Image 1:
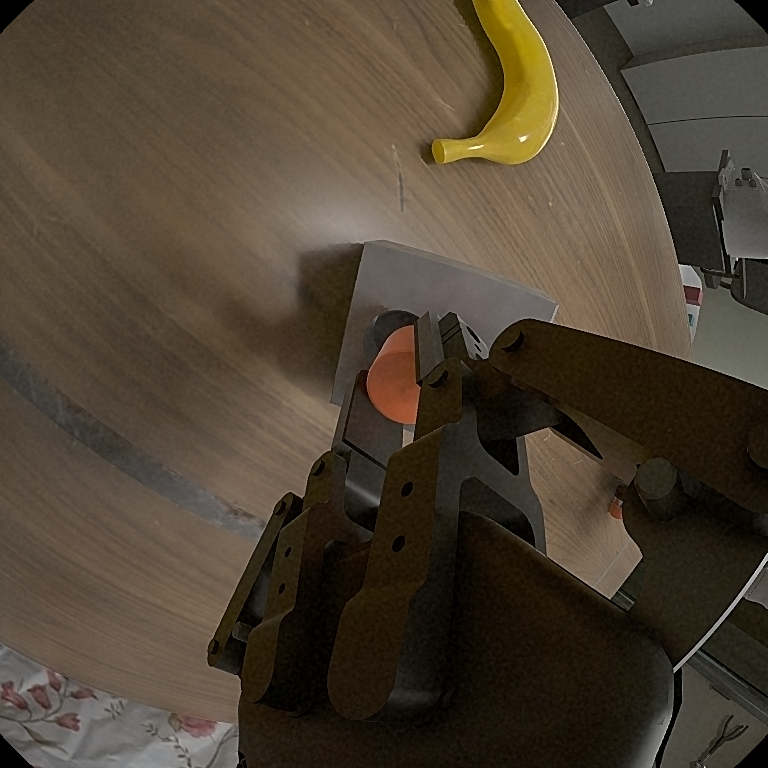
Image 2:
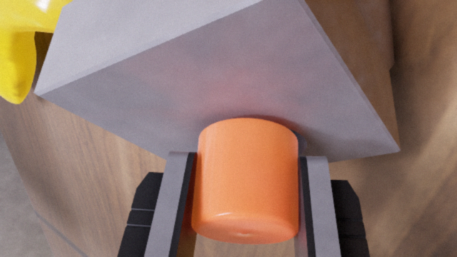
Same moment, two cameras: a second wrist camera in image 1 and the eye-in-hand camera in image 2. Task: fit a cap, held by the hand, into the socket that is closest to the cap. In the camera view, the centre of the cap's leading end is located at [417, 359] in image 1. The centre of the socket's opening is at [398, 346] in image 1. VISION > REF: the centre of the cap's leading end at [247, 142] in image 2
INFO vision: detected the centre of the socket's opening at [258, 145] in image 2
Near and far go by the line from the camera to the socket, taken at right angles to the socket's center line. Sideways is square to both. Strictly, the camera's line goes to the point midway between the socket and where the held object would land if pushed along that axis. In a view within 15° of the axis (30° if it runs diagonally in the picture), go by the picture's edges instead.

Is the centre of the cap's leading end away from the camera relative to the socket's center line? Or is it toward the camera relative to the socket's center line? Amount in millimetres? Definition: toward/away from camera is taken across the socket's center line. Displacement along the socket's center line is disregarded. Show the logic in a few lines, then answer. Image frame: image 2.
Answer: Image 2: leading end at [247, 142], socket at [258, 145]
Image 1: leading end at [417, 359], socket at [398, 346]
Let g be the gap along the axis, d the offset away from image 2's camera, and s the offset to the right in image 2
s ≈ -3.0 mm
In image 2 it looks -0.6 mm out along the axis: 0.91 g + 0.41 d + 0.01 s = -0.6
In image 1 it looks 8.5 mm across the axis (right is positive): -0.97 d - 0.24 s = 8.5
Solving: g = 3.0 mm, d = -8.0 mm
So: toward, 8.0 mm
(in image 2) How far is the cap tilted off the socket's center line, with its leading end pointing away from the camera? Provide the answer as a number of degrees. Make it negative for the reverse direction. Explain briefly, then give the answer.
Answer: Leading end at [247, 142]
20 mm back along its center line: [245, 213]
If it were straight, that would be at [244, 214]
The difference has a component of 1.0 px toward the camera
At about 0.97 px/mm, that's 1.0 / 0.97 = 1.0 mm
Its tail end leans asin(1.0 / 20) = 3° that way, so its leading end points away from the camera
So: 3
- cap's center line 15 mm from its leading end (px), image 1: [411, 376]
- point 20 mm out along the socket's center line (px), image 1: [385, 365]
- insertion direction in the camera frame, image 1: [0.25, -0.40, 0.88]
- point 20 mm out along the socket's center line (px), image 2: [256, 211]
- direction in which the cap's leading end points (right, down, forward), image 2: [0.06, -0.87, 0.49]
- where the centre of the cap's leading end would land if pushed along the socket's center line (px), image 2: [248, 133]
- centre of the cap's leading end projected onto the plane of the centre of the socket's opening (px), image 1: [418, 357]
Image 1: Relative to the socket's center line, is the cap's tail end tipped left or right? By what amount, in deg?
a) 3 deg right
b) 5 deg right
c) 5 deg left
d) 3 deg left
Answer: a
